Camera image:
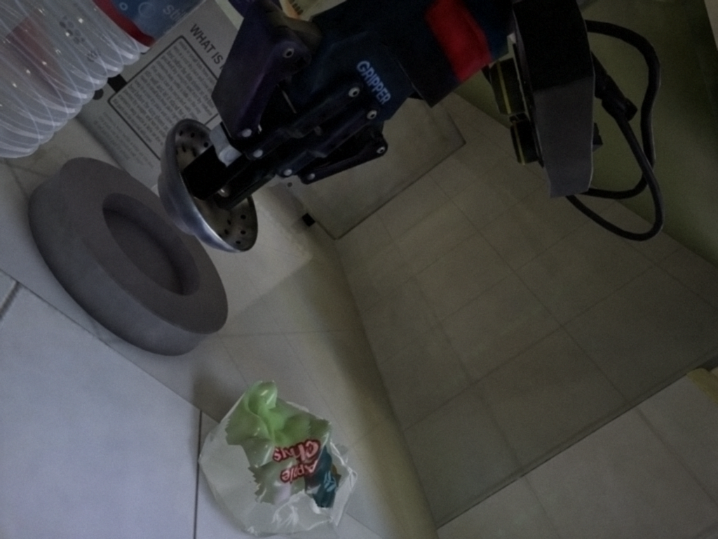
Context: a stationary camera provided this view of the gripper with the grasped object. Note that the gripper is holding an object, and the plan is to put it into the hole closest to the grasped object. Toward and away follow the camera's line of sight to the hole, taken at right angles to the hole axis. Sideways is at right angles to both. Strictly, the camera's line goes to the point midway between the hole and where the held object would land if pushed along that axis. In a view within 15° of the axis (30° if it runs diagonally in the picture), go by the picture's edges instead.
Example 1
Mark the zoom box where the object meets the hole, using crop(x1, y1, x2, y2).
crop(20, 120, 240, 340)
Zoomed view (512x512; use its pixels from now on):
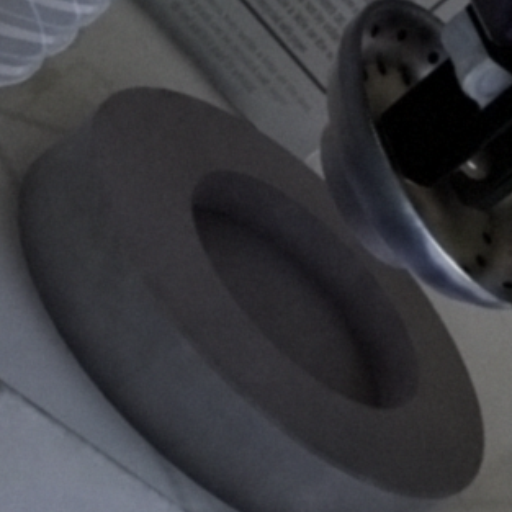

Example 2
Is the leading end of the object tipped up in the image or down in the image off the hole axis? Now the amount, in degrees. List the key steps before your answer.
Leading end at [374, 193]
10 mm back along its center line: [408, 177]
If it were straight, that would be at [405, 168]
The difference has a component of 9.2 px down in the image
At about 4.3 px/mm, that's 9.2 / 4.3 = 2.1 mm
Its back end leans asin(2.1 / 10) = 12° that way, so its leading end points up in the image
Final answer: Up, 12°

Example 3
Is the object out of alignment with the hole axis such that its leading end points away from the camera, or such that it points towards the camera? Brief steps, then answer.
Leading end at [374, 193]
10 mm back along its center line: [408, 177]
If it were straight, that would be at [405, 168]
The difference has a component of 2.0 px towards the camera
At about 1.24 px/mm, that's 2.0 / 1.24 = 1.6 mm
Its back end leans asin(1.6 / 10) = 9° that way, so its leading end points away from the camera
Final answer: Away
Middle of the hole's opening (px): [313, 289]
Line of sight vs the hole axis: 67°

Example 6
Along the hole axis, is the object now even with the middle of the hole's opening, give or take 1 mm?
No
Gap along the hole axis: 27.5 mm
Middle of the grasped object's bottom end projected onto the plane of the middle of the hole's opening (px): [291, 260]
